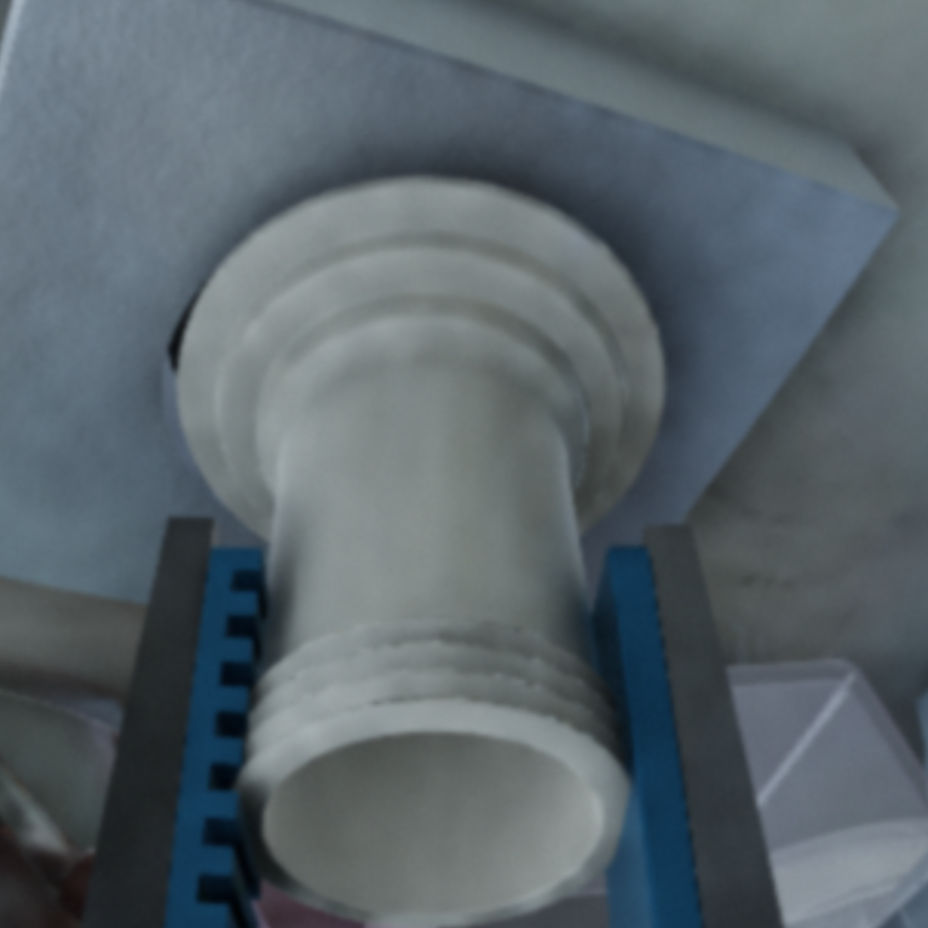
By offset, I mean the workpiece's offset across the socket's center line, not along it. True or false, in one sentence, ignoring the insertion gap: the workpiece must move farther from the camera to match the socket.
True, it must move farther from the camera.
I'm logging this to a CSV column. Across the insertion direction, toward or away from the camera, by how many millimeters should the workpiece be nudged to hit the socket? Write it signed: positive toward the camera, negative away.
-5.0
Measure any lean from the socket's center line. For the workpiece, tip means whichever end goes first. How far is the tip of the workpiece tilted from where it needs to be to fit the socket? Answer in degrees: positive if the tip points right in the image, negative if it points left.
+6°
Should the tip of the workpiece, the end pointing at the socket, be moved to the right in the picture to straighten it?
No
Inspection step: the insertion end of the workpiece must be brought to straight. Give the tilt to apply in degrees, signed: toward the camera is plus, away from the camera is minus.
9°
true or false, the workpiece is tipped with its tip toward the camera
false
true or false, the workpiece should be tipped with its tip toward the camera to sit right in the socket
true
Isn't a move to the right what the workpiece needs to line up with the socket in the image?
No
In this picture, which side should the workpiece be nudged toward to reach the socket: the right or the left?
It should be nudged toward the left.
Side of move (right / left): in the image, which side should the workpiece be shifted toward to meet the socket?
Left
